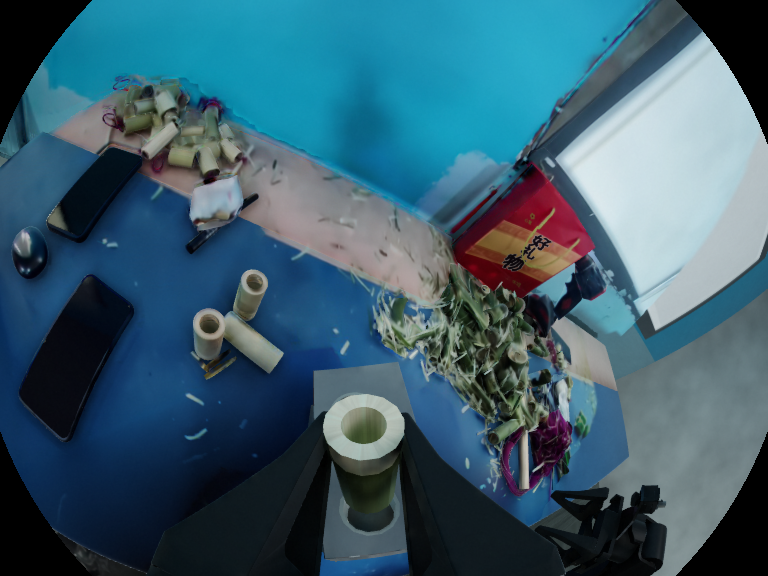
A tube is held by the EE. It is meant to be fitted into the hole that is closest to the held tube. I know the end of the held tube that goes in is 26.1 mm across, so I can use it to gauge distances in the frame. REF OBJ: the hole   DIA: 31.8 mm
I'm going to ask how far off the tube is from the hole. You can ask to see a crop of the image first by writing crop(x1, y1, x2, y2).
crop(250, 380, 430, 560)
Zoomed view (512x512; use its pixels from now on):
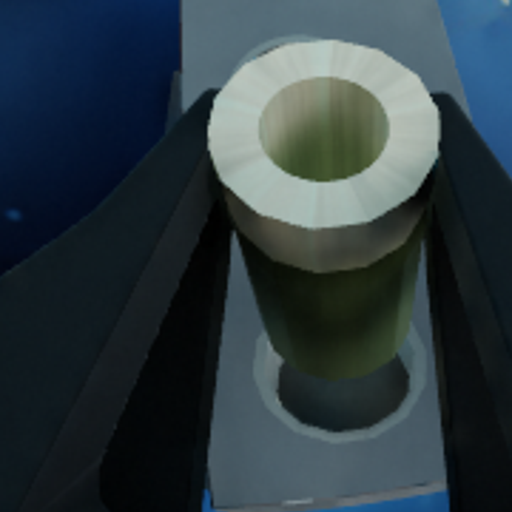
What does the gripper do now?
Swing the tube's tail end 4° down in the image, pivoting on its leading end. Move the tube 2.1 mm down in the image. Then guide it straight in.
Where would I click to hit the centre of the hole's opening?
(339, 364)
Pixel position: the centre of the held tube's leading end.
(336, 315)
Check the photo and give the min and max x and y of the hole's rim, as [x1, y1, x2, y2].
[264, 298, 414, 431]
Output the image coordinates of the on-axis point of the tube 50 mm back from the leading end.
(326, 185)
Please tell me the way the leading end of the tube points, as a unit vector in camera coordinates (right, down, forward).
[-0.02, 0.88, 0.48]
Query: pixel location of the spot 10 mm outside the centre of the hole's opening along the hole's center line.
(338, 354)
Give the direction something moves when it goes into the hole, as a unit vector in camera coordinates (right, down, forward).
[-0.01, 0.84, 0.54]
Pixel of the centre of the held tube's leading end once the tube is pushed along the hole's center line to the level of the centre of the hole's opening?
(342, 355)
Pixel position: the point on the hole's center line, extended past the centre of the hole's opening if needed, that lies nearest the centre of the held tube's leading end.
(333, 325)
